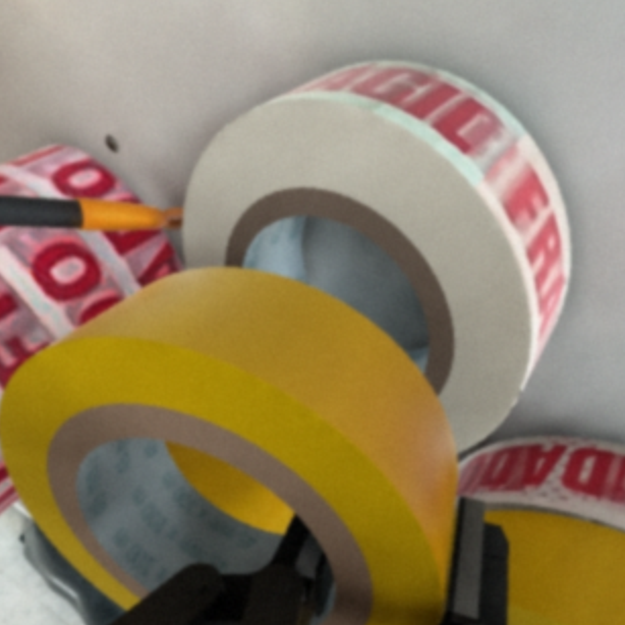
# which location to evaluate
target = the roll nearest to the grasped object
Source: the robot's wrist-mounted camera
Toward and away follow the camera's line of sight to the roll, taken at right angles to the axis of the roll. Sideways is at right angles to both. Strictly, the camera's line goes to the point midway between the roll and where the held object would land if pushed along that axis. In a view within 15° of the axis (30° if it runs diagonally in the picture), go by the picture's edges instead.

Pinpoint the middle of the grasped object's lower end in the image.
(259, 456)
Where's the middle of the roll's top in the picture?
(326, 325)
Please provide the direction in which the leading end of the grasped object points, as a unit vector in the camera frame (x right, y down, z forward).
[0.35, -0.59, 0.73]
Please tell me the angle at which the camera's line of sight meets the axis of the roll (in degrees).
47
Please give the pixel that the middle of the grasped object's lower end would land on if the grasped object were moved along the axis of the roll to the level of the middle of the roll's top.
(335, 370)
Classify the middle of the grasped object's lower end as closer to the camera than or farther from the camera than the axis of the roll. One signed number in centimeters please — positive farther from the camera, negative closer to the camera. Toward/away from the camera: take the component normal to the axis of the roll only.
+1.49
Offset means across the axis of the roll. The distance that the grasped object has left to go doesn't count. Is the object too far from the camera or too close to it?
Too far from the camera, by 14.9 mm.
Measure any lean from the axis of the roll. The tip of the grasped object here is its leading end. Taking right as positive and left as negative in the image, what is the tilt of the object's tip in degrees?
-6°
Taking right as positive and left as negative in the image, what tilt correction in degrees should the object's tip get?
6°
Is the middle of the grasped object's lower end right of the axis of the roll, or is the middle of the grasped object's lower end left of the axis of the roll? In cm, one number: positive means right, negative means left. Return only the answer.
+1.44
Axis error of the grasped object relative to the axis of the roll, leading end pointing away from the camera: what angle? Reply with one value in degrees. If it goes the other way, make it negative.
+17
